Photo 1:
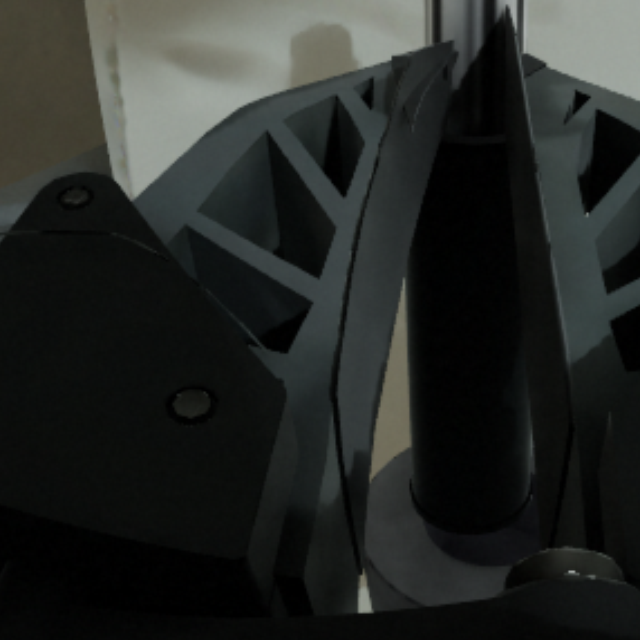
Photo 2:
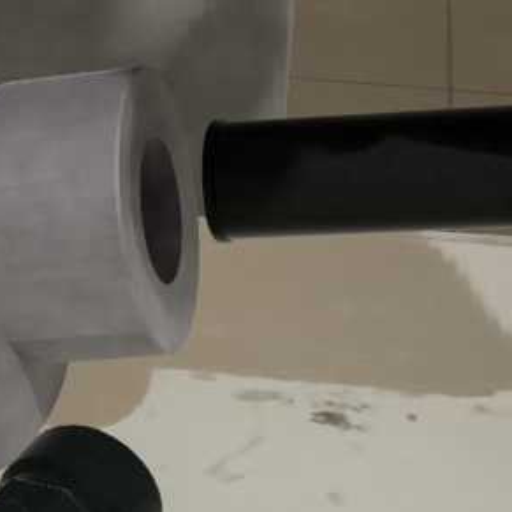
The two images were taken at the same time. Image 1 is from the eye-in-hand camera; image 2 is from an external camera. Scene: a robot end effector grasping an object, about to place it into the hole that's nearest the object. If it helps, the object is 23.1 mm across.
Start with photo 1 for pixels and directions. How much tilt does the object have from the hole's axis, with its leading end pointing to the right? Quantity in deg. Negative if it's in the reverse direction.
-1

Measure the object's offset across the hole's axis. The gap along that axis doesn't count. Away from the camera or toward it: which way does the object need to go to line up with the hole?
away

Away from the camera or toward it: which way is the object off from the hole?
toward

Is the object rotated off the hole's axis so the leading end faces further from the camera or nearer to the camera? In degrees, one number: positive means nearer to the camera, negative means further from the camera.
2

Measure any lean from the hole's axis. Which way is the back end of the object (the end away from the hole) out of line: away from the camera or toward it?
Away from the camera

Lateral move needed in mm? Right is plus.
4.4 mm

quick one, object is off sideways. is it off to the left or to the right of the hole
to the left
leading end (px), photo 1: (470,492)
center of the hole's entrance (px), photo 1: (493,513)
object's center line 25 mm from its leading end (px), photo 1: (471,402)
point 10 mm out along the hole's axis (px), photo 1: (493,483)
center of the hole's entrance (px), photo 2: (161,210)
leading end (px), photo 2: (215,181)
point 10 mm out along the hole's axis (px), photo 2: (213,205)
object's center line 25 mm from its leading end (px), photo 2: (347,174)
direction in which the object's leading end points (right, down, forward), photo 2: [-0.95, 0.03, 0.32]
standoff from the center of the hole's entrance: 10.2 mm
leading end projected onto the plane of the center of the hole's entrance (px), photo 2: (163,187)
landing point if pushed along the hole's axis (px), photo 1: (471,523)
